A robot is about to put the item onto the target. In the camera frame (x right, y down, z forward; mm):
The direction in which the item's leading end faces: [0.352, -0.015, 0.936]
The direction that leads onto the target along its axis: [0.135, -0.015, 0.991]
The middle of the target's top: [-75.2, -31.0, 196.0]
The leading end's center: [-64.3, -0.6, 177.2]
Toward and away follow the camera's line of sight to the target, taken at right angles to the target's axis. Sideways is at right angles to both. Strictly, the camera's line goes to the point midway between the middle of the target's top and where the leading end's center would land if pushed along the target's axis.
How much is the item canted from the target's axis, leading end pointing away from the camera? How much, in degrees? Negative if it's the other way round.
-13

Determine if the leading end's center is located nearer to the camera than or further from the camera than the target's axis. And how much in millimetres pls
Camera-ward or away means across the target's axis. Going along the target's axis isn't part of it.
Nearer, 17 mm

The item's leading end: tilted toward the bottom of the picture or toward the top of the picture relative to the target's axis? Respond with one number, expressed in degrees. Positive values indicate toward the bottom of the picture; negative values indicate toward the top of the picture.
-2

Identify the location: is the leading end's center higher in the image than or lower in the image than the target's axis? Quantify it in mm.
Lower, 28 mm
